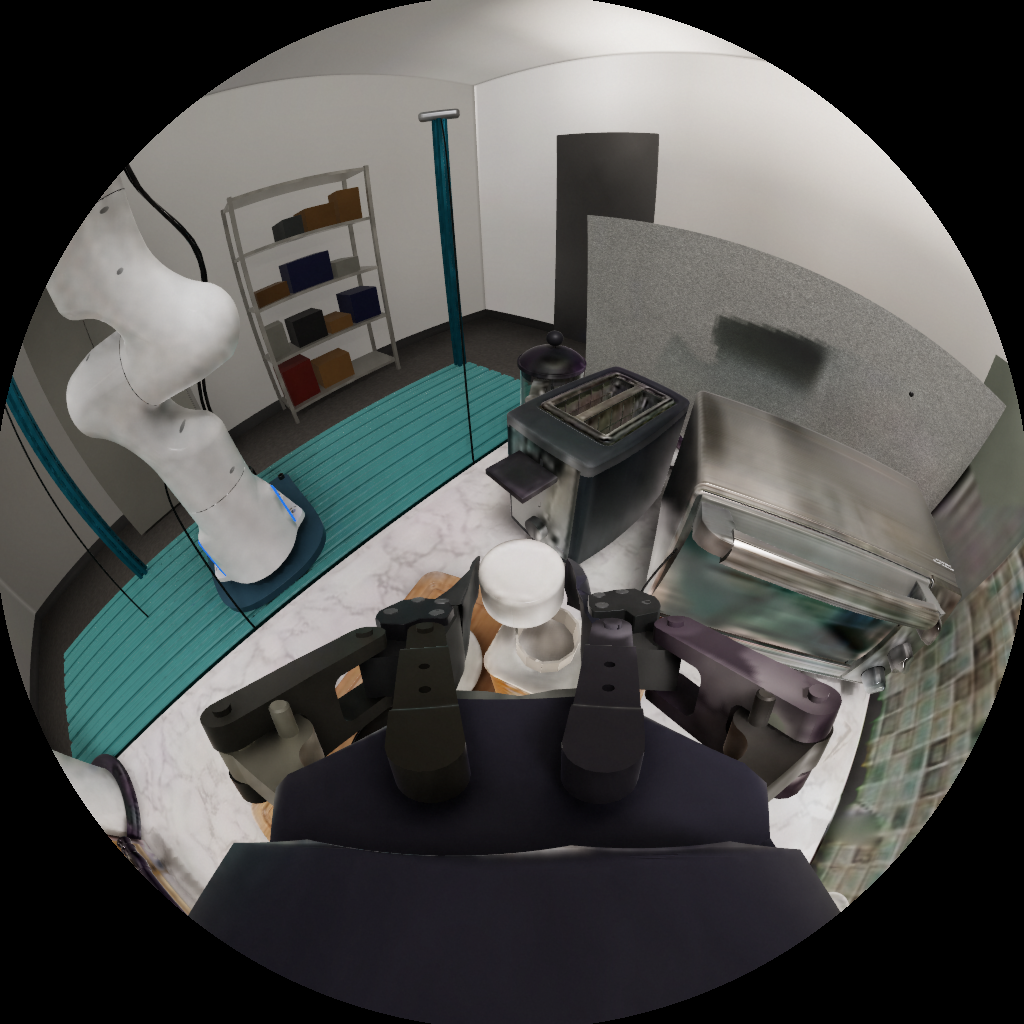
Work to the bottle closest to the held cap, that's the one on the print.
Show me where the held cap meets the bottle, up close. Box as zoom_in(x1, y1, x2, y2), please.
zoom_in(440, 550, 620, 730)
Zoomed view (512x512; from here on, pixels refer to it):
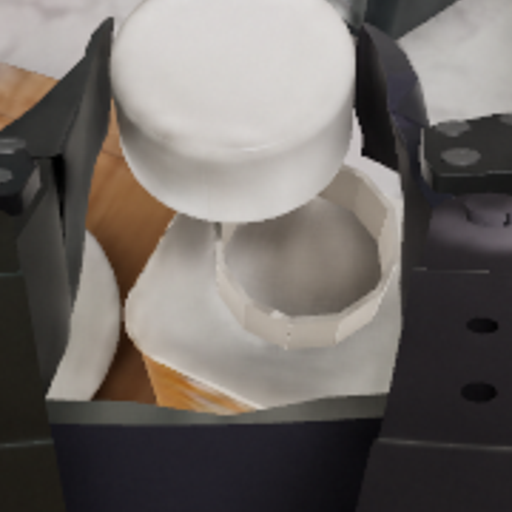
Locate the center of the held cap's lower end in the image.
(236, 126)
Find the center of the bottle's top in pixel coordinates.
(307, 236)
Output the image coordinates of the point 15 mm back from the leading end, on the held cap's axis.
(234, 75)
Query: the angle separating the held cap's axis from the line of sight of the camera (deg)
36
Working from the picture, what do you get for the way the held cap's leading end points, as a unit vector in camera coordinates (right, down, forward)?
[0.04, 0.76, 0.65]
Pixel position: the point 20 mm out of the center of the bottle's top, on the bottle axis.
(314, 194)
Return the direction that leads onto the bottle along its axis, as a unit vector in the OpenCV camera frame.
[0.02, 0.67, 0.74]
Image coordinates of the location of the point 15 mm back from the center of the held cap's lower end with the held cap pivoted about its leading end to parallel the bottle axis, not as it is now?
(236, 84)
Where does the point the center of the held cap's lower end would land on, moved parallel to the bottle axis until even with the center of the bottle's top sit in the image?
(235, 181)
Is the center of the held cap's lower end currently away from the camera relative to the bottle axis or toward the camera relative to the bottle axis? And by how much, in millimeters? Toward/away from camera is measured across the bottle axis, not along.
11 mm away
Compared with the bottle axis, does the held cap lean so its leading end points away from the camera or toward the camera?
toward
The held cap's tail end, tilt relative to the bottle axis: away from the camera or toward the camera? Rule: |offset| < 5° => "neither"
away
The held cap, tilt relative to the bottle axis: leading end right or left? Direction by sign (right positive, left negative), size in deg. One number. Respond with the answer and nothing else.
2
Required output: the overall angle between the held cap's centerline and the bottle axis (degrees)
7
